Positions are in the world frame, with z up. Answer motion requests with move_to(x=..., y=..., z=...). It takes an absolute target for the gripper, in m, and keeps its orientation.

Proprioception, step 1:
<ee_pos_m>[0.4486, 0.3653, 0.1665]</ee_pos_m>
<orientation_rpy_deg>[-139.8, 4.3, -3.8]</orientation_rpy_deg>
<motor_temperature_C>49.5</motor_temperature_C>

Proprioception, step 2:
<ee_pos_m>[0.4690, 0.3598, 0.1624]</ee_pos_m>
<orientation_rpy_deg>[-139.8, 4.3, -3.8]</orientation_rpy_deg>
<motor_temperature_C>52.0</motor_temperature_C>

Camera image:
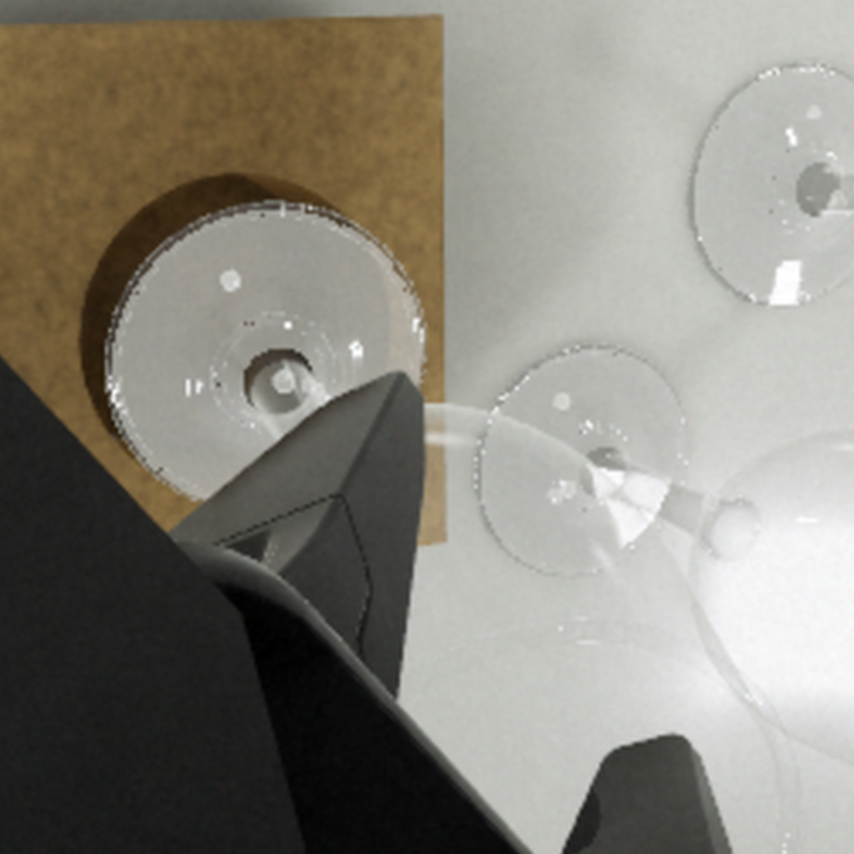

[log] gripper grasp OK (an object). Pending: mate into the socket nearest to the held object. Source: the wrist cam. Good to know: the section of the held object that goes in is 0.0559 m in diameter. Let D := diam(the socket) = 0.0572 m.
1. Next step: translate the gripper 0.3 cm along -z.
move_to(x=0.4690, y=0.3598, z=0.1594)

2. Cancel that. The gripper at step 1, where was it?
[0.4486, 0.3653, 0.1665]
